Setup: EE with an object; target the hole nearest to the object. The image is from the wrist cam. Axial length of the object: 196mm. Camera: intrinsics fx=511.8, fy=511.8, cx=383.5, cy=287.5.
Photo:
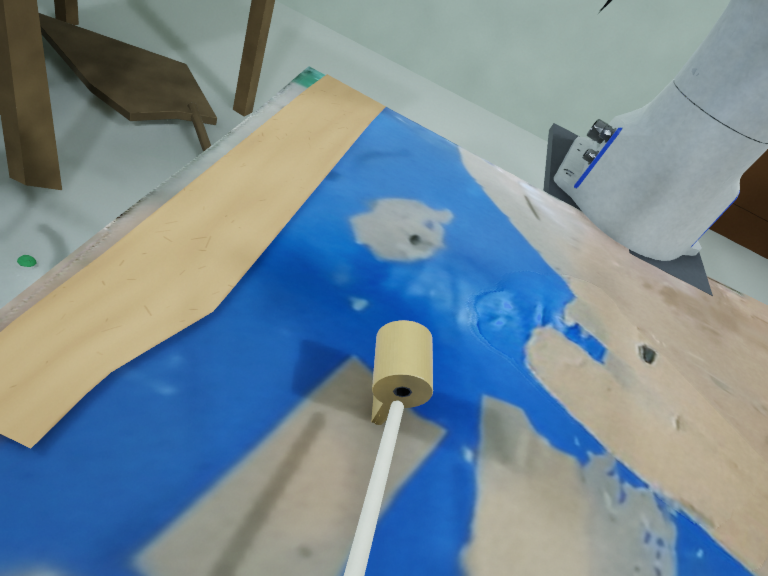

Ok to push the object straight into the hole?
Not yet. Tilt the object's back end 9 degrees to the right and 13 degrees further from the camera, pivoting on its leading end. Move the object 2 mm to the right. Then guide it straight in.
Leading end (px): (397, 404)
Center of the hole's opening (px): (402, 391)
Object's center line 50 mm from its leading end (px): (376, 487)
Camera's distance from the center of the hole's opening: 27.0 cm
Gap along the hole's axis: 7 mm
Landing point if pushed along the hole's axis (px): (398, 391)
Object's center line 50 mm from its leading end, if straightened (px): (394, 503)
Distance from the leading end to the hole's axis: 2 mm
